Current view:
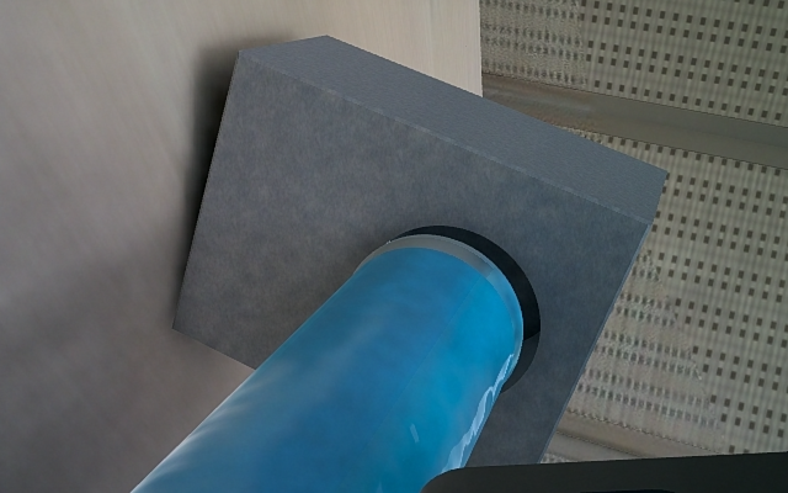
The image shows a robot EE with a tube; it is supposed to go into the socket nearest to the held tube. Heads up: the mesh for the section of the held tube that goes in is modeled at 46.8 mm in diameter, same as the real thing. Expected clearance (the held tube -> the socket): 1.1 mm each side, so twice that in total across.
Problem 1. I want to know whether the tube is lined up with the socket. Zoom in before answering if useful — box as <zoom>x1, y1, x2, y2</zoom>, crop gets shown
<zoom>290, 73, 710, 493</zoom>
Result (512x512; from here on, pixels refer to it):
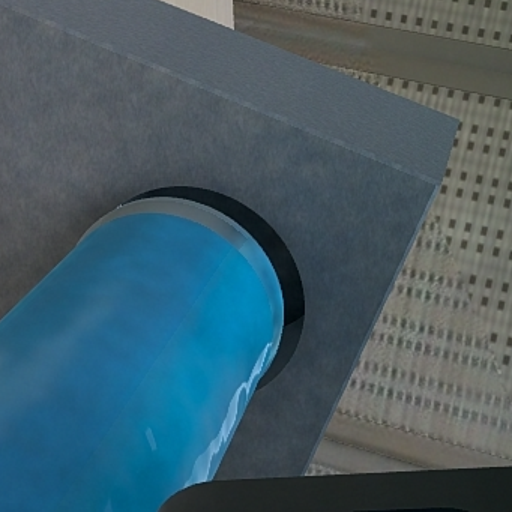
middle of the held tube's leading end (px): (176, 299)
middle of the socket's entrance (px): (189, 297)
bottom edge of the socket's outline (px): (187, 401)
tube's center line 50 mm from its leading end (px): (90, 420)
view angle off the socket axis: 27°
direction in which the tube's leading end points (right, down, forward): [0.33, -0.34, 0.88]
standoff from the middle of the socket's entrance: 3 mm
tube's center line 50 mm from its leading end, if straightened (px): (87, 405)
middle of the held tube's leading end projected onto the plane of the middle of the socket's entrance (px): (180, 294)
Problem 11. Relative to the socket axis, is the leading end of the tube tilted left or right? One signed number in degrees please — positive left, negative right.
0
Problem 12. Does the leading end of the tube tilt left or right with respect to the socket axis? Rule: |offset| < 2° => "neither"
neither
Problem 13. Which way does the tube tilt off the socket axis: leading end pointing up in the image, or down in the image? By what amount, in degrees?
up, 3°
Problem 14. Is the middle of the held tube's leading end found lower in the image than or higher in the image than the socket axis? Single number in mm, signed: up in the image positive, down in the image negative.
1
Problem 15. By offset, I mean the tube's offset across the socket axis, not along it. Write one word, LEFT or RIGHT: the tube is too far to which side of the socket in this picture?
LEFT
